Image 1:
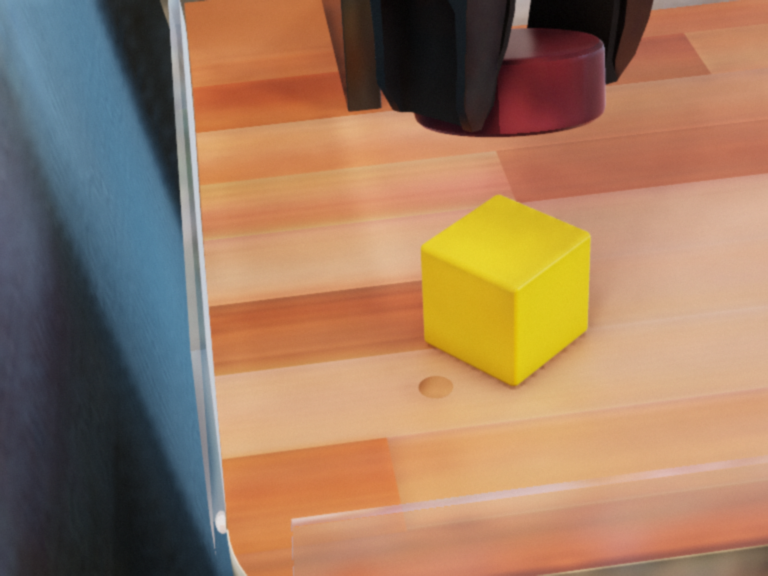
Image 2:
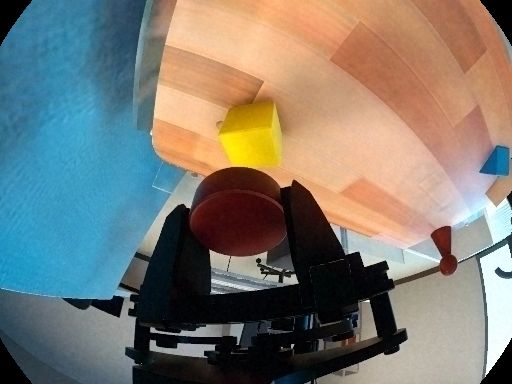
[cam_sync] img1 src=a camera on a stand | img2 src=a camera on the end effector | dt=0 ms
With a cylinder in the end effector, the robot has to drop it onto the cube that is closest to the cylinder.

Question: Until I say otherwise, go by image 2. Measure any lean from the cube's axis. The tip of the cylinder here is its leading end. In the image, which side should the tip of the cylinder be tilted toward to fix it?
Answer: Right
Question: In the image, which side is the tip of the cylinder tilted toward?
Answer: Left
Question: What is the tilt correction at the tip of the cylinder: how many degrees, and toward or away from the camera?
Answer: 16° toward the camera
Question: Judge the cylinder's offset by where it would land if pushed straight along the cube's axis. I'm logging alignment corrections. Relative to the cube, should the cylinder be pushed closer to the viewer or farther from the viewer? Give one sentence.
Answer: It should be pushed closer to the viewer.
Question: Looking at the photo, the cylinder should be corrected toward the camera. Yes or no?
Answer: Yes
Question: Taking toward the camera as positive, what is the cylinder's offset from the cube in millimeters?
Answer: -2 mm
